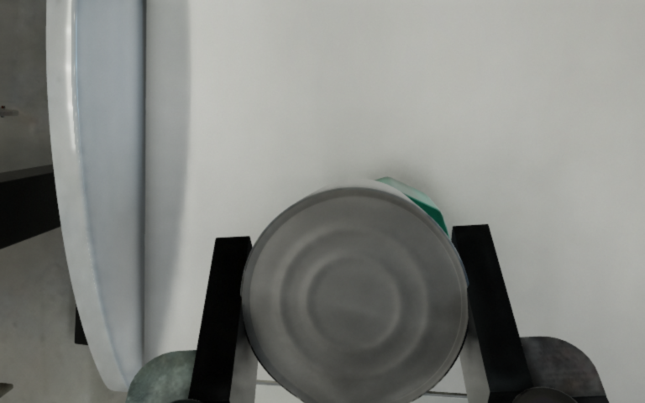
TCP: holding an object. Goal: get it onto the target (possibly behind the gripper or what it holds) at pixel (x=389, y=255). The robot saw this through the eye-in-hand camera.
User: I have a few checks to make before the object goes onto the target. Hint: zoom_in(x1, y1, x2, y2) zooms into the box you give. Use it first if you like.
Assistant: zoom_in(170, 40, 520, 390)
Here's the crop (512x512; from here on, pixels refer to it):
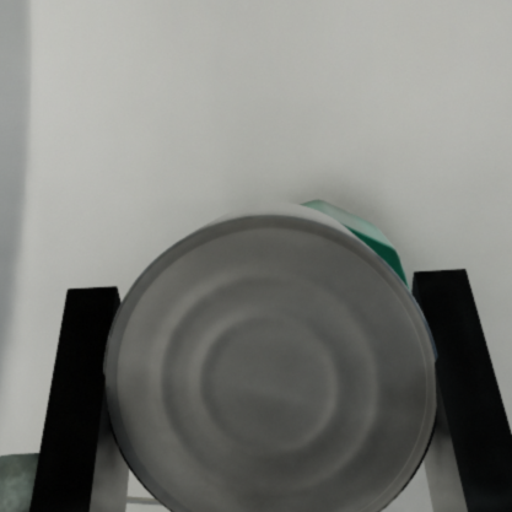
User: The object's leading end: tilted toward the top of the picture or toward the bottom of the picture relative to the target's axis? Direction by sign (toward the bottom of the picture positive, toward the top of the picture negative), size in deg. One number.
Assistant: 4
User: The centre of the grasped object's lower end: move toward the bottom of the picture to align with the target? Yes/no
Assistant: yes
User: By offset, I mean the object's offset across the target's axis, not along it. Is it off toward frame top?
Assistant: Yes
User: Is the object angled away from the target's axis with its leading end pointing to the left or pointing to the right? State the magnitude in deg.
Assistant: 1 degree right
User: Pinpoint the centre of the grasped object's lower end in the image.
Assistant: [275, 311]
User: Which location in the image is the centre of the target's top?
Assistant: [321, 314]
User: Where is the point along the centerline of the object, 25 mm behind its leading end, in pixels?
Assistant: [273, 334]
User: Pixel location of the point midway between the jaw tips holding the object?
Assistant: [267, 312]
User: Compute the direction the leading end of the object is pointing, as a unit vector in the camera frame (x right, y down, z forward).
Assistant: [0.07, -0.07, 1.00]
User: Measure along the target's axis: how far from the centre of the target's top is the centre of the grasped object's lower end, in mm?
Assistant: Can't tell exactly from nearly end-on: about 0 to 19 mm. A look from the side would settle it.
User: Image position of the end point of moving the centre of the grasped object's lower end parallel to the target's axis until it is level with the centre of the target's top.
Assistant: [275, 295]
